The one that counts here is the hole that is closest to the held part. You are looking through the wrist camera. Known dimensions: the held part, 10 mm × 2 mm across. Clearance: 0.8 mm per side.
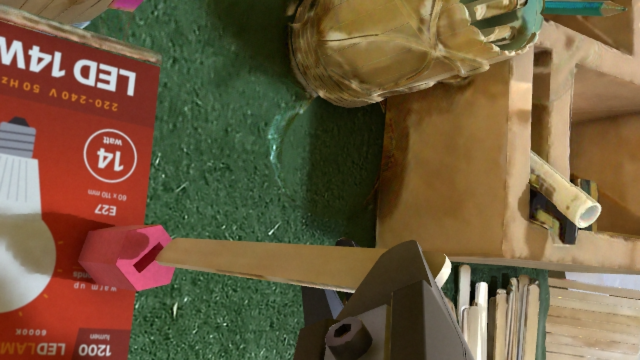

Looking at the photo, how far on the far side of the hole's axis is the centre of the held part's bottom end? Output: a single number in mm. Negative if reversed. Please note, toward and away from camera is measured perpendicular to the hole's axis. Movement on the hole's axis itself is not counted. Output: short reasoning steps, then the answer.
Leading end at x=164, y=251, hole at x=149, y=257
Gap along the axis ≈ 7.5 mm
Pushed straight in, it lands at x=155, y=250
Its miss has a component of 5.6 px to the far side
Scale that way ≈ 2.94 px/mm
Offset = 5.6 / 2.94 = 1.9 mm
So: 1.9
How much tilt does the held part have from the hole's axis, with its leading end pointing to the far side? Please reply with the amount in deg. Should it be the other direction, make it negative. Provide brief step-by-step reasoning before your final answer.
Leading end at x=164, y=251
50 mm back along its center line: x=240, y=258
If it were straight, that would be at x=242, y=254
The difference has a component of 2.6 px to the near side
At about 3.42 px/mm, that's 2.6 / 3.42 = 0.8 mm
Its rear end leans asin(0.8 / 50) = 1° that way, so its leading end points to the far side
So: 1
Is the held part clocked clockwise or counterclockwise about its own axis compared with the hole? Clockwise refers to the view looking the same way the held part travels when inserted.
Counterclockwise
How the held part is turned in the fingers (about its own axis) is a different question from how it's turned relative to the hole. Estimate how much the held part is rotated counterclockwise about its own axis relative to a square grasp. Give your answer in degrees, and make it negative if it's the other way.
7
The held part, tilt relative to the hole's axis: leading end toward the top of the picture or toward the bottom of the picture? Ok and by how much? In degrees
Up, 1°
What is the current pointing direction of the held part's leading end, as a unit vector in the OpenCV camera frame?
[-0.57, 0.05, 0.82]
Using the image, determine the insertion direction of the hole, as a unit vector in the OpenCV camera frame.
[-0.58, 0.07, 0.81]
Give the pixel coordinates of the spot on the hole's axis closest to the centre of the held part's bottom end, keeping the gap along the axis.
x=158, y=258
